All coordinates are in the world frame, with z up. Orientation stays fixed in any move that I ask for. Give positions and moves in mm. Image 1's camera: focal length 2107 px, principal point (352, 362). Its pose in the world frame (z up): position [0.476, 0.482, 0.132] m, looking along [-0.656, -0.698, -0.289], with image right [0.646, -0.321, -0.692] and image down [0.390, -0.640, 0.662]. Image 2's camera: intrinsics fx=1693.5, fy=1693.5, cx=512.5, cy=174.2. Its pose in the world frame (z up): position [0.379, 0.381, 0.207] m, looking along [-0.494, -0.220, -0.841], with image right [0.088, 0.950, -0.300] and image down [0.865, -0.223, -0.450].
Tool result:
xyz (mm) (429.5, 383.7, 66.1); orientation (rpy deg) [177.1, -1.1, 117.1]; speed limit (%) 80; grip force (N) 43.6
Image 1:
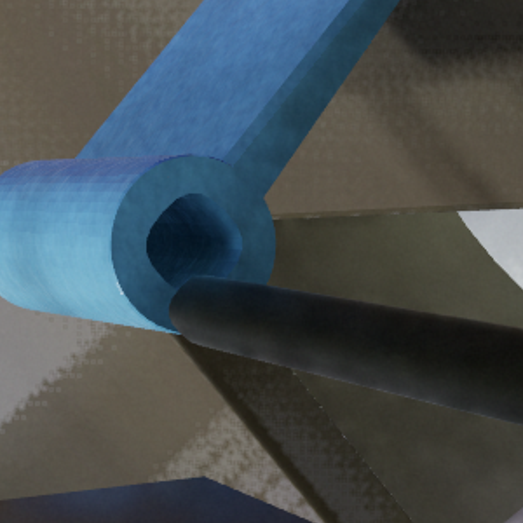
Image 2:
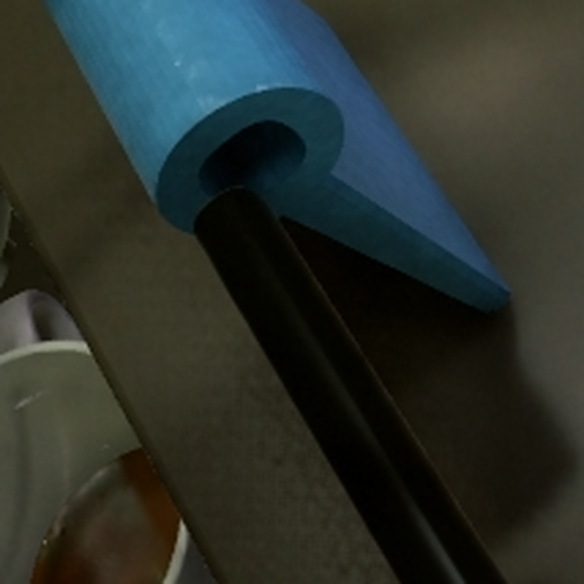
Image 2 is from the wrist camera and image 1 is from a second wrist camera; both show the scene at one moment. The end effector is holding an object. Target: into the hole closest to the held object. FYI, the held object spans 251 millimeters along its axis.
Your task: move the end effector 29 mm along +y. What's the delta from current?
(0.0, 29.0, 0.0)
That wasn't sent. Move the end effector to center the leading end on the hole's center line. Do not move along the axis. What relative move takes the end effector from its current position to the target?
(-1.7, 3.5, -7.2)
